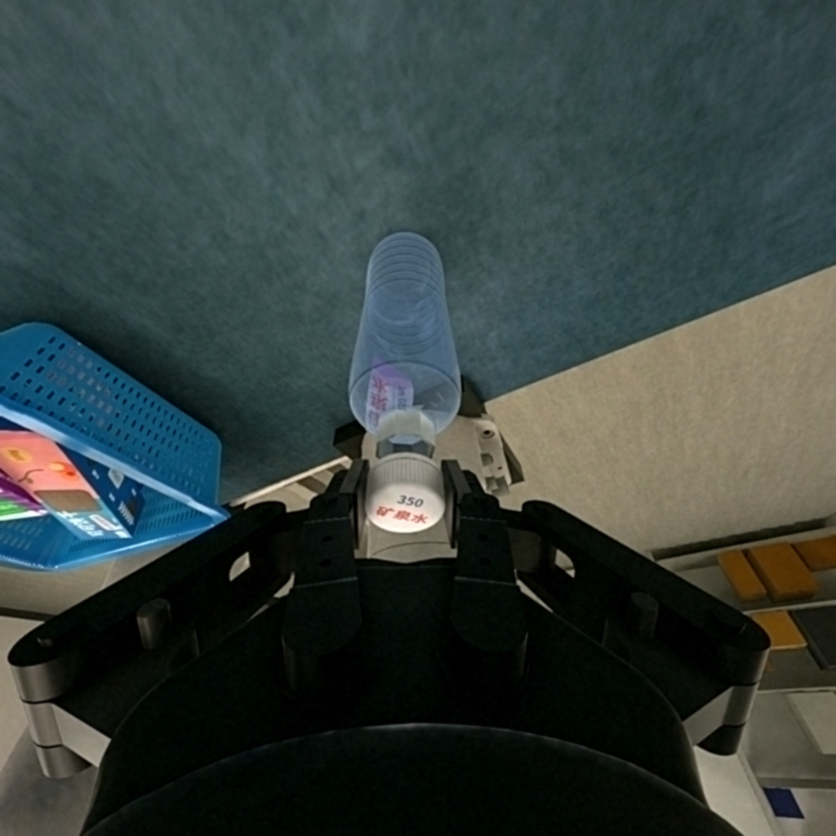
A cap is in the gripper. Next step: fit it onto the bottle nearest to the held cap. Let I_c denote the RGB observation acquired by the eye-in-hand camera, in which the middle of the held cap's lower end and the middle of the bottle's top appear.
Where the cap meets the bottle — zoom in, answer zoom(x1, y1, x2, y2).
zoom(330, 400, 460, 530)
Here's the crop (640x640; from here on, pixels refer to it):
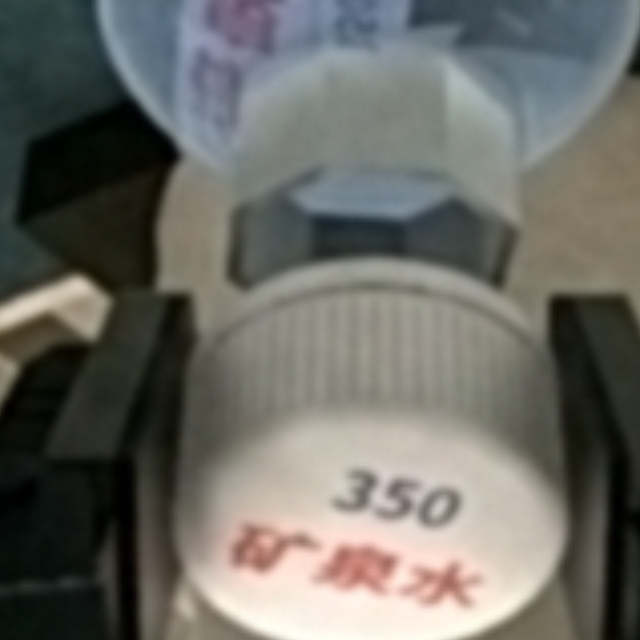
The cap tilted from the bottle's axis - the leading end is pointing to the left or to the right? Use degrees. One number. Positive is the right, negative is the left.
0
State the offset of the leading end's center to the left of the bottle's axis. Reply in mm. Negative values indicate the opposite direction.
0
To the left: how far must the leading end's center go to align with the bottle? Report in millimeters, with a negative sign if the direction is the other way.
0
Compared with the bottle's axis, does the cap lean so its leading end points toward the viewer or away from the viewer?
away
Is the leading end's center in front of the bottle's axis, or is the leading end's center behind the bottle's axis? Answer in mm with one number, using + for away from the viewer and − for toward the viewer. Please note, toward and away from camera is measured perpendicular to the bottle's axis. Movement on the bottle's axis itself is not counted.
7
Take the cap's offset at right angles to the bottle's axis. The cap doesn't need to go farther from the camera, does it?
No, it doesn't.
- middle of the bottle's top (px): (370, 255)
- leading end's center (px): (371, 389)
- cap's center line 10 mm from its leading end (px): (371, 478)
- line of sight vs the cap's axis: 49 deg
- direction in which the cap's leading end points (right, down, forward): [-0.03, -0.62, 0.78]
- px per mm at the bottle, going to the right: 11.1
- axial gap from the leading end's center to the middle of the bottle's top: 10 mm
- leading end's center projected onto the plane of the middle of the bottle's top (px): (372, 296)
